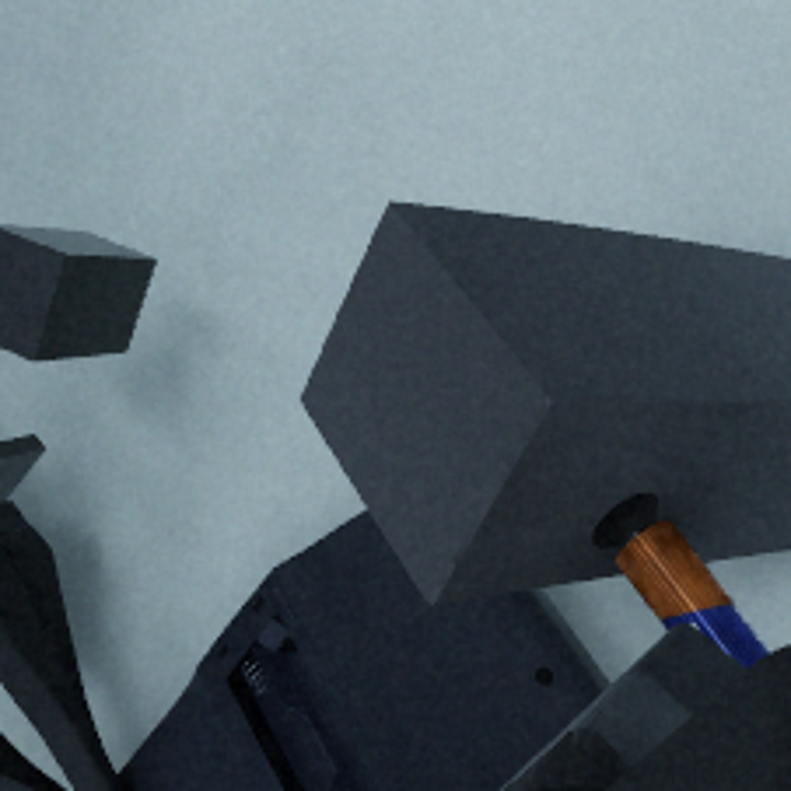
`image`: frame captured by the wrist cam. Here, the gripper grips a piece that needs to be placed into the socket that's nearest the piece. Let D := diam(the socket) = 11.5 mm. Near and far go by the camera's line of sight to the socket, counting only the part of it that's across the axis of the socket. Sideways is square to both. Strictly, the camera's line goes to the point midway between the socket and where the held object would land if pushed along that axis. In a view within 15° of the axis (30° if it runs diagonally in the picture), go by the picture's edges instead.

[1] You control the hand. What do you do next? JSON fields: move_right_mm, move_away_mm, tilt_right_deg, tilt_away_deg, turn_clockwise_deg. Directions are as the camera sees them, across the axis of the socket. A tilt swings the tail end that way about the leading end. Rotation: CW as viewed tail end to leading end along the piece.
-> {"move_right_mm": -0.1, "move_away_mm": -5.3, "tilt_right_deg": 0, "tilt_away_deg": -10, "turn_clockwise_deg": 0}
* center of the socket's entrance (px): (625, 520)
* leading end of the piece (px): (638, 535)
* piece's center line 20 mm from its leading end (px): (719, 641)
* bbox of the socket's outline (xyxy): [592, 492, 658, 548]
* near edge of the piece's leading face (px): (632, 527)
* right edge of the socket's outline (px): (657, 496)
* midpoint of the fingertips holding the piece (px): (703, 674)
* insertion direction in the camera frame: [-0.53, -0.74, 0.42]
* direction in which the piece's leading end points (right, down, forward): [-0.58, -0.78, 0.24]
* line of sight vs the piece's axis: 75°
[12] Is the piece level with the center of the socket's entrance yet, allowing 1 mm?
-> yes
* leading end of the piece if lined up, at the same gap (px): (627, 523)
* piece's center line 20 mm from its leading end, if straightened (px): (716, 636)
